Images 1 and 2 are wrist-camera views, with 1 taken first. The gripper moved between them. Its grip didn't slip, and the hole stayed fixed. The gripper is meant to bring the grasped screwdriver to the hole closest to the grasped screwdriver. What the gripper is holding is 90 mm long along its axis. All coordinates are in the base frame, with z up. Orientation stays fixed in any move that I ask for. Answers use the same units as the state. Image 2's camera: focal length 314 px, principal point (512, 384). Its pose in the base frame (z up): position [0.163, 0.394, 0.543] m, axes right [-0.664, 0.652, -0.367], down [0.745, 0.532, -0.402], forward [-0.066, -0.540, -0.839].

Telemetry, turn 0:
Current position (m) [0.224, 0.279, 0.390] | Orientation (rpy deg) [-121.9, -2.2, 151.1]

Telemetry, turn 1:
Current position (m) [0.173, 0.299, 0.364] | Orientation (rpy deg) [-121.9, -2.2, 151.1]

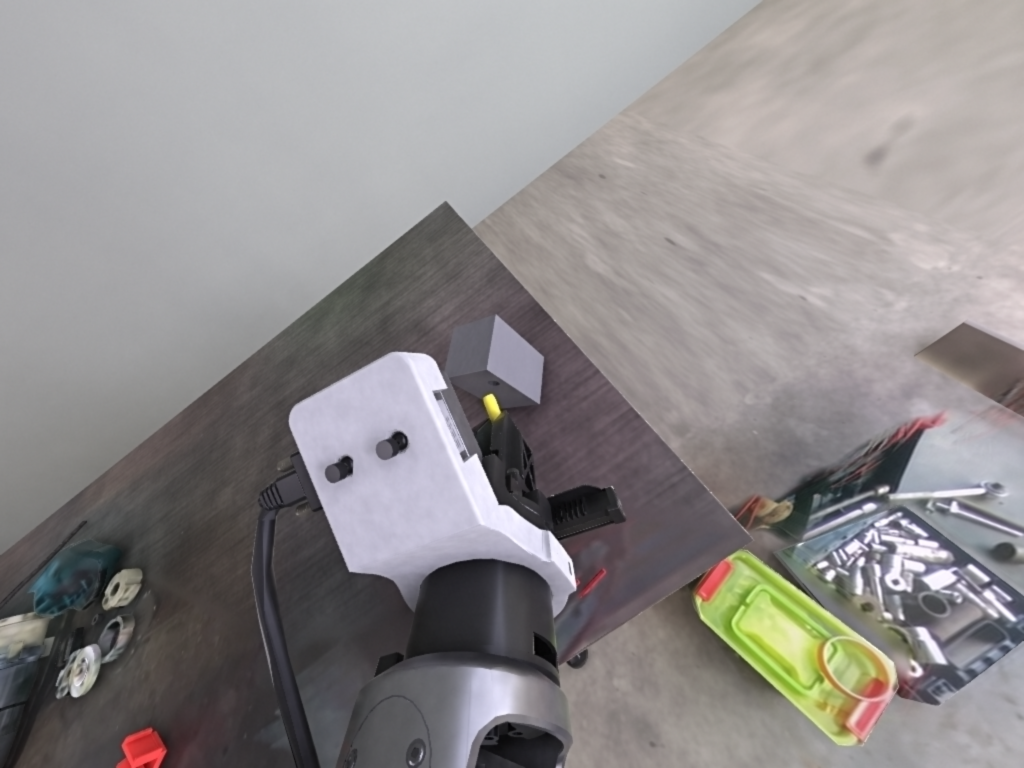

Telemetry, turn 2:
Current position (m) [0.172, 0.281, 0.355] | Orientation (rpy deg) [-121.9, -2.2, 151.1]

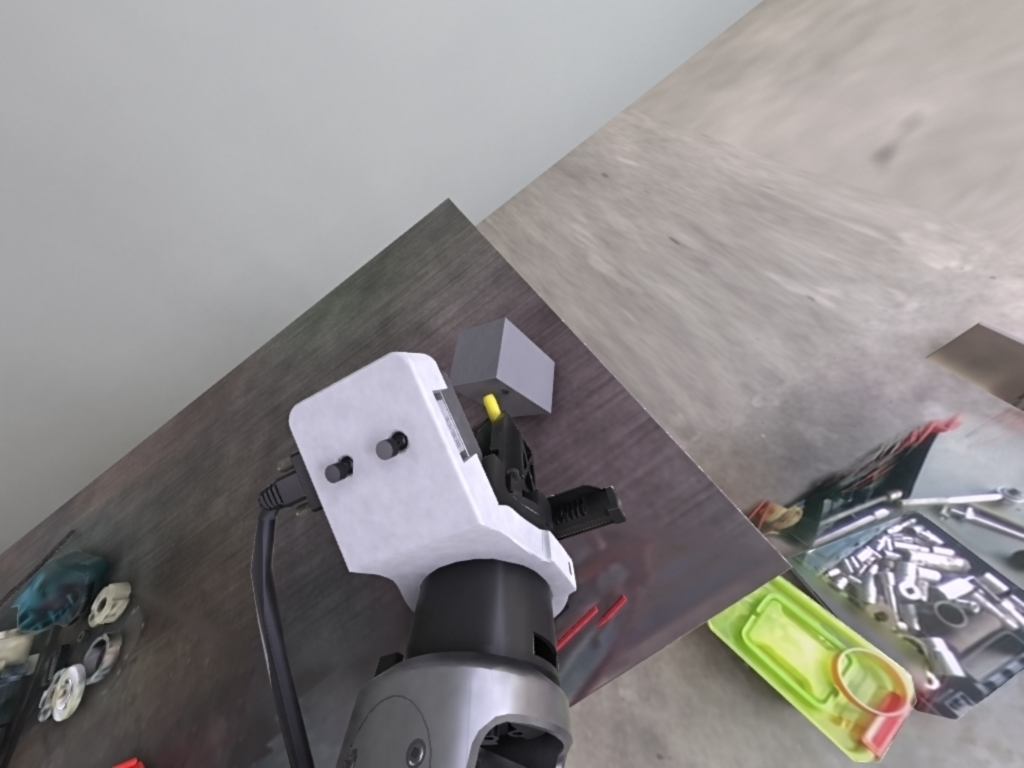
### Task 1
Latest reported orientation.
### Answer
[-121.9, -2.2, 151.1]

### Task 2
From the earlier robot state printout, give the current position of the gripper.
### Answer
[0.172, 0.281, 0.355]

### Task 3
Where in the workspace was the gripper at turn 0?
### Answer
[0.224, 0.279, 0.390]
